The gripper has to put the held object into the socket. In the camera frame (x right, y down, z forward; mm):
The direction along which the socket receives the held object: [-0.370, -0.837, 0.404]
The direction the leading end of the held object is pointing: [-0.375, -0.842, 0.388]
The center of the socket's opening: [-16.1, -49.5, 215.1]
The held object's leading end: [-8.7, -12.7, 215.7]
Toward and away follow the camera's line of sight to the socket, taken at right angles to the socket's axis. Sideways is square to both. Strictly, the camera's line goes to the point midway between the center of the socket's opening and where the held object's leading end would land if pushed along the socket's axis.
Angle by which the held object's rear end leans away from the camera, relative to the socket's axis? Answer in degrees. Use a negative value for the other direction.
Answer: 1

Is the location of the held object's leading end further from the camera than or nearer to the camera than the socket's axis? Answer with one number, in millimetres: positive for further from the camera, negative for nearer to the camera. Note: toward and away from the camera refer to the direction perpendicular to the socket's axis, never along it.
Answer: 15.3

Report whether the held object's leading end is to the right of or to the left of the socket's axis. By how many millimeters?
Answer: Left, 8.1 mm
